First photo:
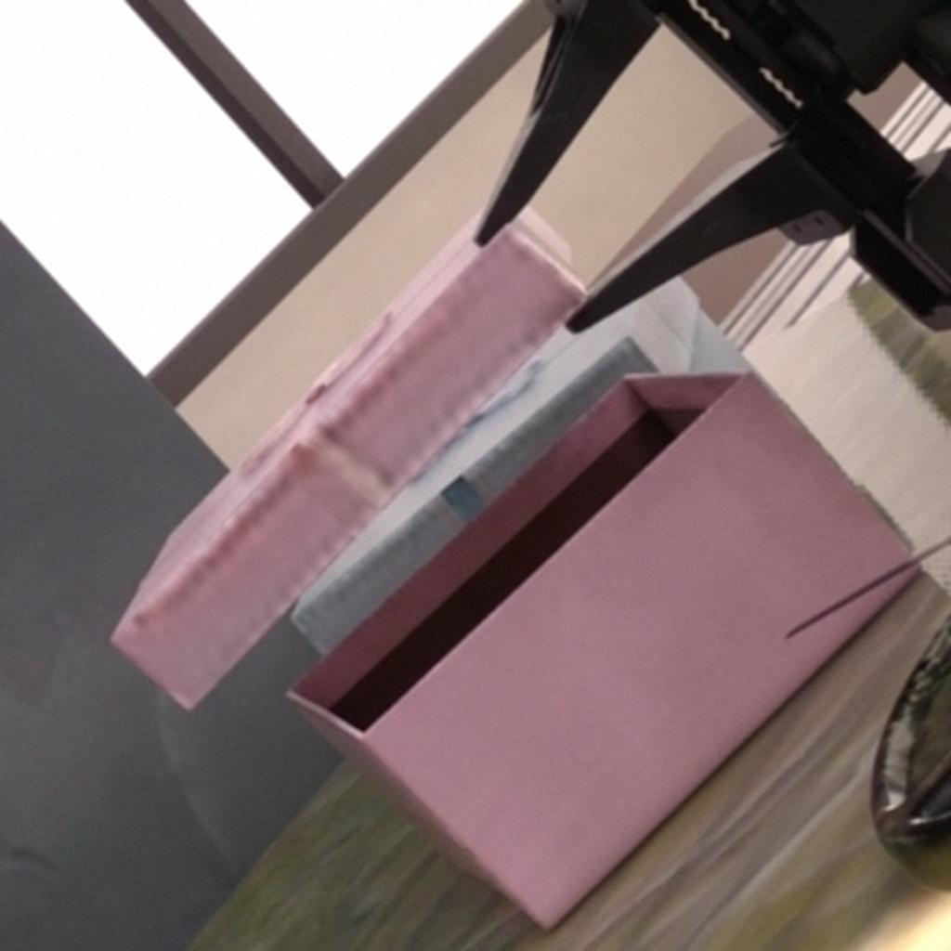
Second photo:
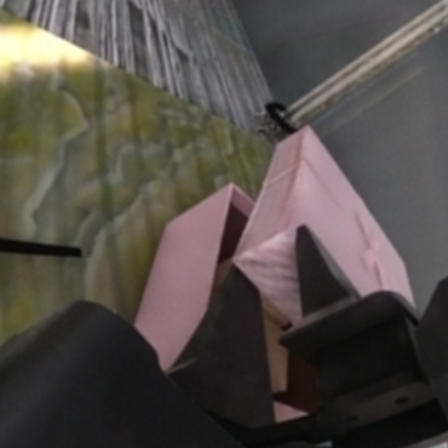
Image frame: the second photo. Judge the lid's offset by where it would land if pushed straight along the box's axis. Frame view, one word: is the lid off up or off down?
up

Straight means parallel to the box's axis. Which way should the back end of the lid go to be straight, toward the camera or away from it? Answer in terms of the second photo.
Toward the camera, by 5°.

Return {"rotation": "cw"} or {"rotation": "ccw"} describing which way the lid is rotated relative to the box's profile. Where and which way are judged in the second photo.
{"rotation": "cw"}

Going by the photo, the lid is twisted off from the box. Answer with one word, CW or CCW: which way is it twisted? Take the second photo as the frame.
CW

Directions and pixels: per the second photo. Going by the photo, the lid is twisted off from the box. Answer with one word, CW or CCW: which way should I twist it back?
CCW
